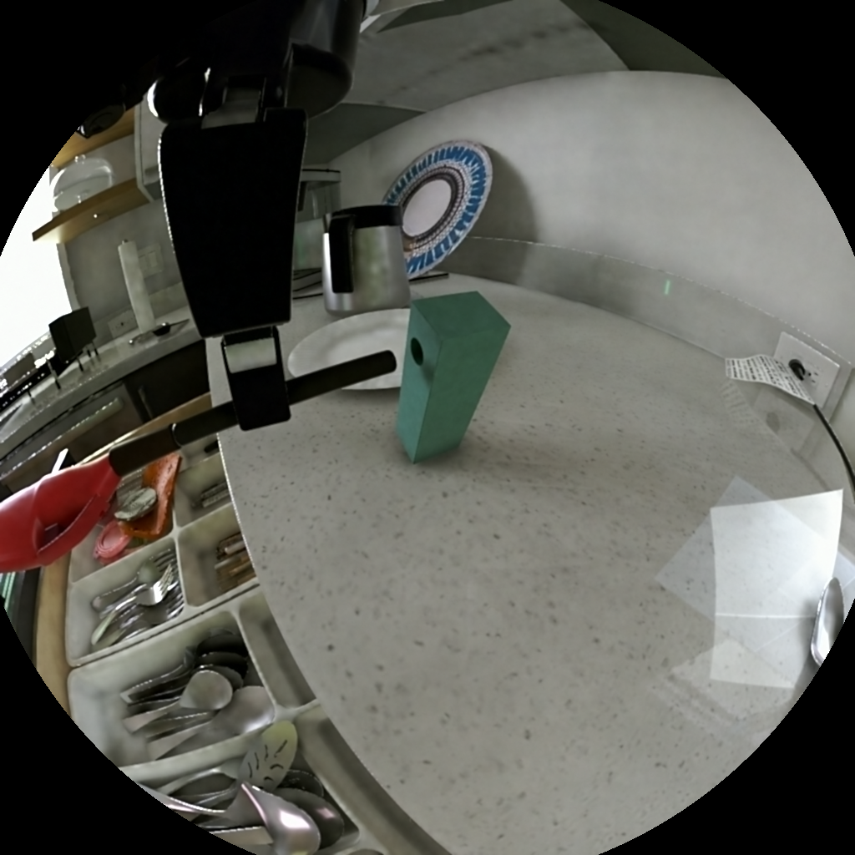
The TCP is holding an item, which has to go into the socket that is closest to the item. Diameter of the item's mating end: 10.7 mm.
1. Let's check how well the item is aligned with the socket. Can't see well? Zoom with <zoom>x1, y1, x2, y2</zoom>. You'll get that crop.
<zoom>320, 290, 450, 420</zoom>
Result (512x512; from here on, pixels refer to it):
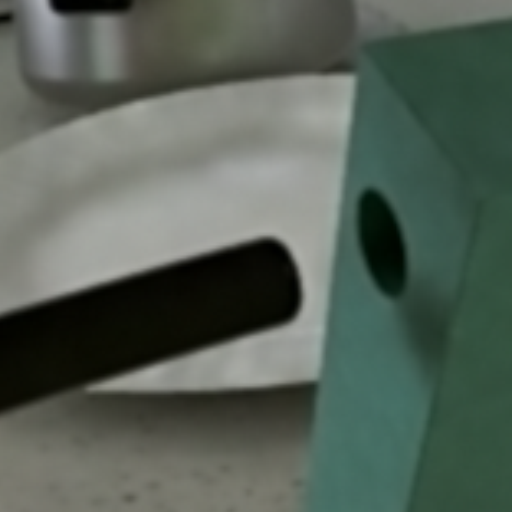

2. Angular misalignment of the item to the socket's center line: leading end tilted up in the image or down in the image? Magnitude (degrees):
up, 1°

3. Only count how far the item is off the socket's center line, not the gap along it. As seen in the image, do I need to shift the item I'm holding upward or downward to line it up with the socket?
upward

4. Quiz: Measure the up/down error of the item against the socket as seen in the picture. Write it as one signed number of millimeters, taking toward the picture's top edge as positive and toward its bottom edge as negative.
-1.0 mm

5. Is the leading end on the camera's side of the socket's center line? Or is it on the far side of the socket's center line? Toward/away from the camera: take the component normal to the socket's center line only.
far side

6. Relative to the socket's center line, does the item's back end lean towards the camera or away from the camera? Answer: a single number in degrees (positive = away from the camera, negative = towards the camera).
-1

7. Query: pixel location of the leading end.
(289, 276)

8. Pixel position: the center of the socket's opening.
(381, 243)

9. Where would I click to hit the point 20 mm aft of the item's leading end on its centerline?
(125, 324)

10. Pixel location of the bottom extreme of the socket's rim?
(395, 299)

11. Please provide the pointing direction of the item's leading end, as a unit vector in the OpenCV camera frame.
[0.87, -0.33, 0.37]

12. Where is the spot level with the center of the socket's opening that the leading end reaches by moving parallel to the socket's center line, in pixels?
(376, 254)

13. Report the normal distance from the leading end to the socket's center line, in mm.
2.3 mm
